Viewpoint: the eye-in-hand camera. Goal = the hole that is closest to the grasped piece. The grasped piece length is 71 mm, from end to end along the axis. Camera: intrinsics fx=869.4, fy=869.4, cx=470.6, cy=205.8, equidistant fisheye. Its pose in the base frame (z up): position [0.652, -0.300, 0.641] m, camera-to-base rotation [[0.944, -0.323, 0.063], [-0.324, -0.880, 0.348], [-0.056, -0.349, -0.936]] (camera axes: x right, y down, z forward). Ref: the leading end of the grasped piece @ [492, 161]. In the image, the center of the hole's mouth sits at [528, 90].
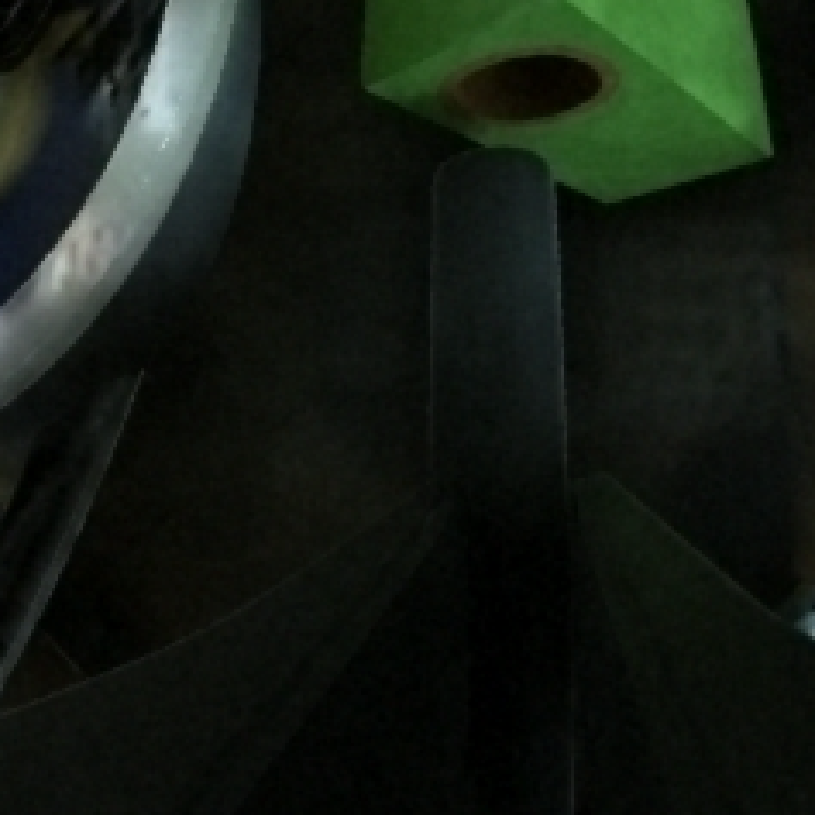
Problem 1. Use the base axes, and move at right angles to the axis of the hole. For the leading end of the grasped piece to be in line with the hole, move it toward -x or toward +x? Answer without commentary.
+x
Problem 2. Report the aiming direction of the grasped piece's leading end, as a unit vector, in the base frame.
[0.32, 0.95, 0.00]
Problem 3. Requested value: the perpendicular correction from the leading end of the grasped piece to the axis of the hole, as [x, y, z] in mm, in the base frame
[3.3, -1.1, 3.0]
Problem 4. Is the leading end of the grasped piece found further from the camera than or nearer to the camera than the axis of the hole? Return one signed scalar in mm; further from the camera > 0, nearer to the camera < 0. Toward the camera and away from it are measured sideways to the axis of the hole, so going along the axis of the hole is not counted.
3.0
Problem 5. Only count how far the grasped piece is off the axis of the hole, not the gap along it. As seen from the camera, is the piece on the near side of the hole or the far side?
far
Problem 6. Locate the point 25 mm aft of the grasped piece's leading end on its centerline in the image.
[497, 434]
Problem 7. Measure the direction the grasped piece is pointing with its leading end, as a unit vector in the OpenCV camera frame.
[-0.01, -0.94, 0.35]
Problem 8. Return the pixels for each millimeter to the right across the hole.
10.8
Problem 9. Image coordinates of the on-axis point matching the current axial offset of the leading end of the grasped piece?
[530, 147]
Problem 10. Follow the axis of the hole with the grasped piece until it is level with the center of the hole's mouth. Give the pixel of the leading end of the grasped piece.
[491, 106]
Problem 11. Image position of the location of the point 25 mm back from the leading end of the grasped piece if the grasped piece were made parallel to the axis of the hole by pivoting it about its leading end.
[497, 434]
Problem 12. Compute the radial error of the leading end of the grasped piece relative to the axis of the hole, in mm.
4.6
